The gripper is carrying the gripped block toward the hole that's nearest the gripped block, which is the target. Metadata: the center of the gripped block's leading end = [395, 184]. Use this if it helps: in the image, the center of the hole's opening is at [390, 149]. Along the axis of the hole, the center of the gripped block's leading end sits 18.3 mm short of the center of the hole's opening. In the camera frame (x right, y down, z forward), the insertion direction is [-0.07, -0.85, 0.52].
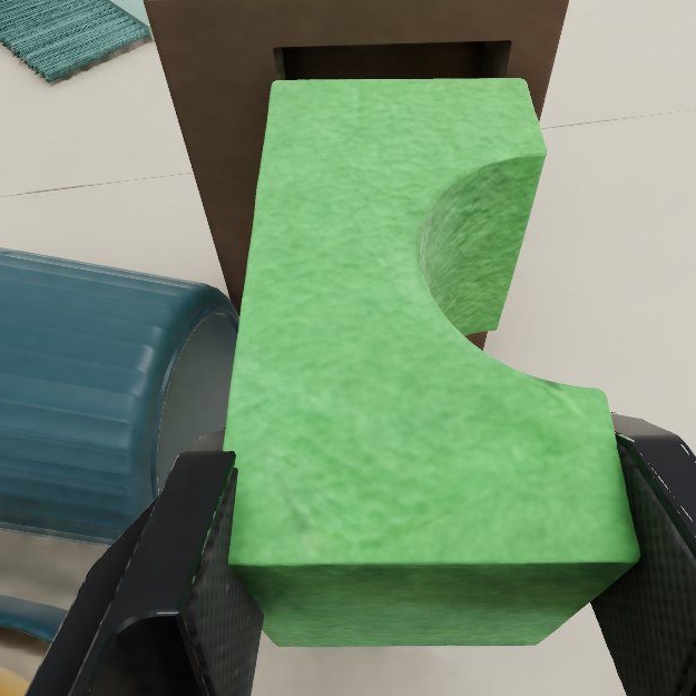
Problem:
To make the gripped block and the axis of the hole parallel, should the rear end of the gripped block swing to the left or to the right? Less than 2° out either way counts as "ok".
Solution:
Right
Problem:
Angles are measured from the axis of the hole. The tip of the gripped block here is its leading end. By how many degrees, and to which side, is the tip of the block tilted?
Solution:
3° to the right
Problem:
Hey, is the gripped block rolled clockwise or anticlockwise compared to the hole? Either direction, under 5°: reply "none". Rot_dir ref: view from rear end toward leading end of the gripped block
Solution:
none
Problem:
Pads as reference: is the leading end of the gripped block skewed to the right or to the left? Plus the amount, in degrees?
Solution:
1° right
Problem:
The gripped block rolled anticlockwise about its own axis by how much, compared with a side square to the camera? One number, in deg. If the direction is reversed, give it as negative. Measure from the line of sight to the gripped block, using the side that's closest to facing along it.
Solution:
-4
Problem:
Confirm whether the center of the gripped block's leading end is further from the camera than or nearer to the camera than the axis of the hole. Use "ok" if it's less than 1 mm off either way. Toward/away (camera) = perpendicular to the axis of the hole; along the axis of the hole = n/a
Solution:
Nearer
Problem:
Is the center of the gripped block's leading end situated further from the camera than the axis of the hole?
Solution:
No
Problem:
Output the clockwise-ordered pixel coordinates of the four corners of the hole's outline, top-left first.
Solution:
[272, 47], [512, 40], [478, 225], [298, 232]
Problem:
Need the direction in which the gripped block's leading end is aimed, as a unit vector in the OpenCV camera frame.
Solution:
[-0.01, -0.86, 0.52]
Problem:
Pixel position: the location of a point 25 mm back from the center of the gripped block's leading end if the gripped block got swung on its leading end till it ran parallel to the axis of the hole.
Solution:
[405, 260]
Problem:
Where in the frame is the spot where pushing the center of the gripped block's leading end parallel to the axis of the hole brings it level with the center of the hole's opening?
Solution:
[389, 137]
